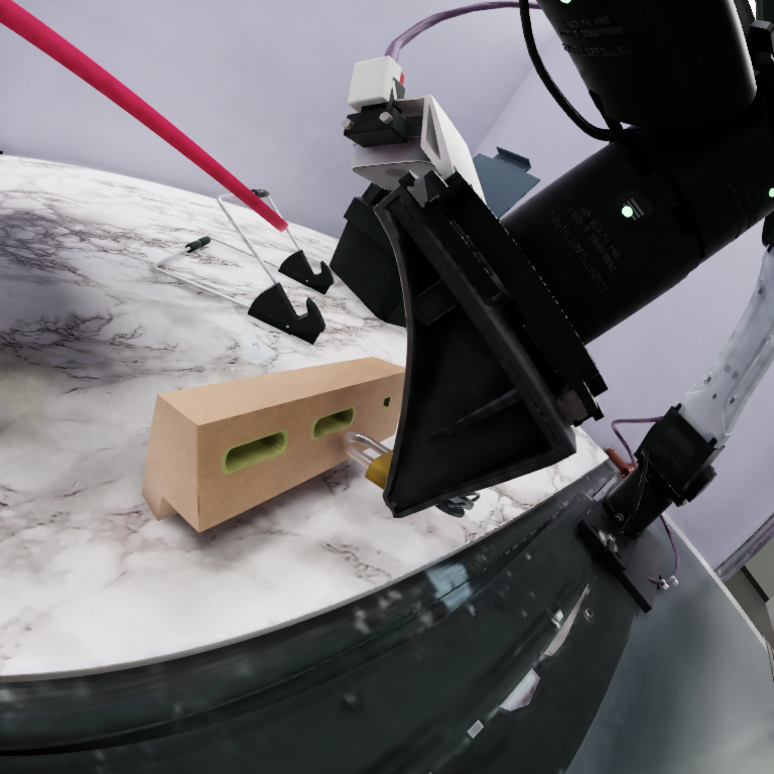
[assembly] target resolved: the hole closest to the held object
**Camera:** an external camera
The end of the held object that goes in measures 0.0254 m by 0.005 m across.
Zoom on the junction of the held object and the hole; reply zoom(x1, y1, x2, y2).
zoom(260, 300, 560, 600)
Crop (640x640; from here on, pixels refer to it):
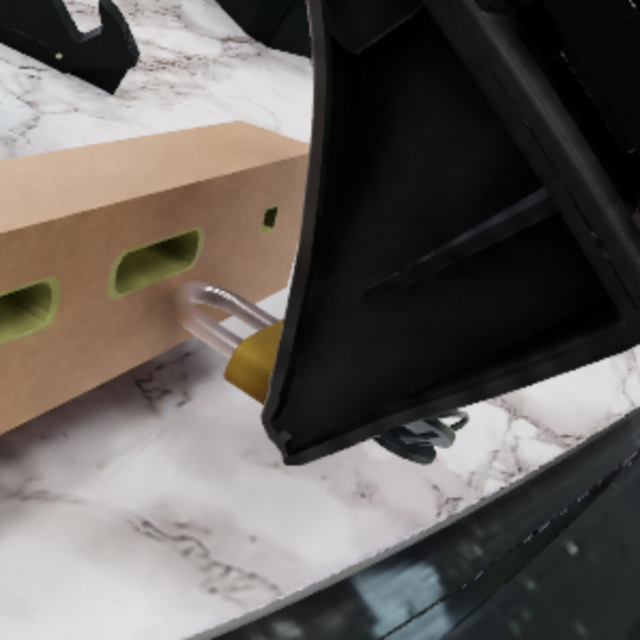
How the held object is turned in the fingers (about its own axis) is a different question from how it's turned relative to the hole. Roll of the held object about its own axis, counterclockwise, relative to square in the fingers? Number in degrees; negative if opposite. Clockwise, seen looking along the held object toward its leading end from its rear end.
-9
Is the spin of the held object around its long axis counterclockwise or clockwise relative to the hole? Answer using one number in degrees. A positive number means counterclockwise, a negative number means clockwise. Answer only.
-8
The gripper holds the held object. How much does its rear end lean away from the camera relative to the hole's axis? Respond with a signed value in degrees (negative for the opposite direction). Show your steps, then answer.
If it were straight, the held object would be seen about 61° from end-on
It's seen about 69° from end-on
Its rear end leans 69 - 61 = 8° farther from the camera, so its leading end points closer to the camera
So: +8
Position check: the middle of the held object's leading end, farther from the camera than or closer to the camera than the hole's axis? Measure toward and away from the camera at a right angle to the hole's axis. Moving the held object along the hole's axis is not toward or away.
Farther
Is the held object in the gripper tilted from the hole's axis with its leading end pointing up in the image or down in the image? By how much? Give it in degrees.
Up, 7°
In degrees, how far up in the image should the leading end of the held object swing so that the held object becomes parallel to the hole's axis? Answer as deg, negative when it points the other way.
-7
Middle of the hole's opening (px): [159, 260]
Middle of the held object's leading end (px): [177, 287]
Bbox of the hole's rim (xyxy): [115, 230, 198, 294]
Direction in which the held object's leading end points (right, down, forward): [-0.82, -0.47, 0.33]
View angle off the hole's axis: 59°
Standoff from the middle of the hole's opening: 0.2 mm
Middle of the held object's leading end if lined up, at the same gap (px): [160, 261]
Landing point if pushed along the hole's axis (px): [176, 287]
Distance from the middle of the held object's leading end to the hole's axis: 12.7 mm
